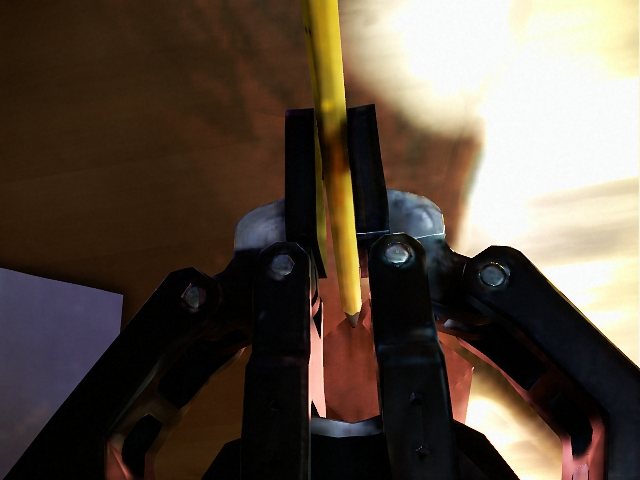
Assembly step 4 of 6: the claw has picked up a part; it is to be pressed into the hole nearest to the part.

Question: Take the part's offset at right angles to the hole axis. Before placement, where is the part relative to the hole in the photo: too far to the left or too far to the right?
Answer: It's too far to the left.
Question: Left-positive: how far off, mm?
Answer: 10 mm
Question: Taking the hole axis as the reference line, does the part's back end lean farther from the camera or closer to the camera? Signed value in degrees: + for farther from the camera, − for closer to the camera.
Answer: -5
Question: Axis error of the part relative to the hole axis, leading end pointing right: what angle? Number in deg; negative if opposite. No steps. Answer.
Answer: -1
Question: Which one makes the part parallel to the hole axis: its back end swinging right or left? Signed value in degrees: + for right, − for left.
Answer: -1
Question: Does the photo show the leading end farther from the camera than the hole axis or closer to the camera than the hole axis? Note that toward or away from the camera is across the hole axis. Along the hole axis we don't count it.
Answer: closer
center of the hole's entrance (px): (377, 321)
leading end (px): (353, 326)
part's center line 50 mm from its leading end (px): (346, 253)
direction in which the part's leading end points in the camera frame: [0.10, 0.59, 0.80]
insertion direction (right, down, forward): [0.12, 0.65, 0.75]
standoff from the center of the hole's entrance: 1 mm
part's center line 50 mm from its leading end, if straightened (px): (342, 243)
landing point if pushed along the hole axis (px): (353, 328)
